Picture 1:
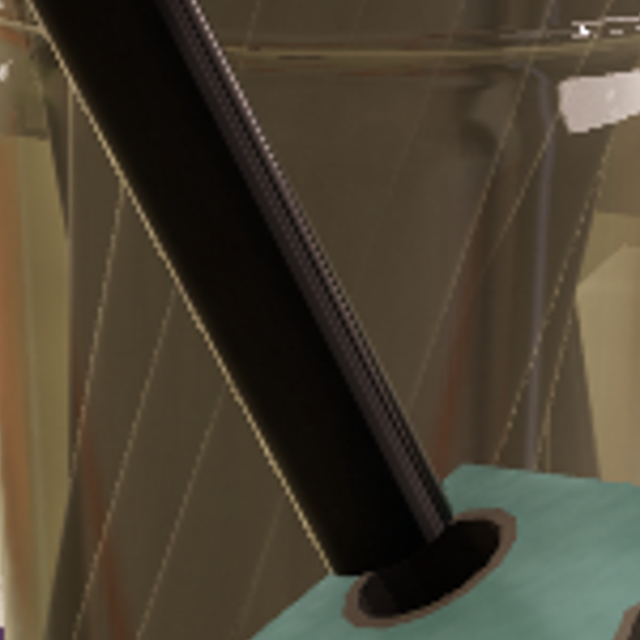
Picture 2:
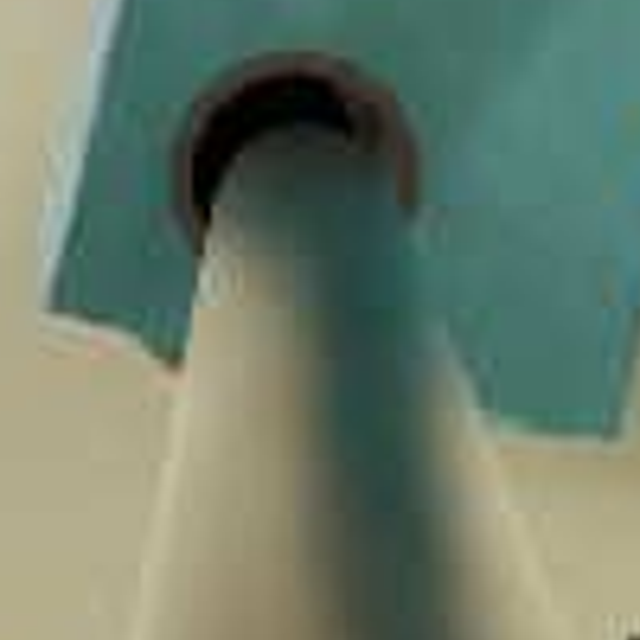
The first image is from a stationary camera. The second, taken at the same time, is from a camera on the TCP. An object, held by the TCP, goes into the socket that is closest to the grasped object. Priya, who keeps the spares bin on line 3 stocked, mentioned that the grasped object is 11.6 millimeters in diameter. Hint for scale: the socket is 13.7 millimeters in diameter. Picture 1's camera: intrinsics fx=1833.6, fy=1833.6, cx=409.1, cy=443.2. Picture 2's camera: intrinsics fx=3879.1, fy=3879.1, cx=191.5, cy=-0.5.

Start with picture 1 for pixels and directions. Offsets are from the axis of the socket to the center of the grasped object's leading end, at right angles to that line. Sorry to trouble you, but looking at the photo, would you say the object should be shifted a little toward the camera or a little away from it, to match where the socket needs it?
toward
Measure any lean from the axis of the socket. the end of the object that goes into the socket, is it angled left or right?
left
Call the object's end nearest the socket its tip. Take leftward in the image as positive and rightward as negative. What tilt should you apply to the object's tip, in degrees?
-3°
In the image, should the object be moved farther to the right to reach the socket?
Yes
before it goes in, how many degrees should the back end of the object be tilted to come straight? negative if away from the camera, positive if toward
+3°
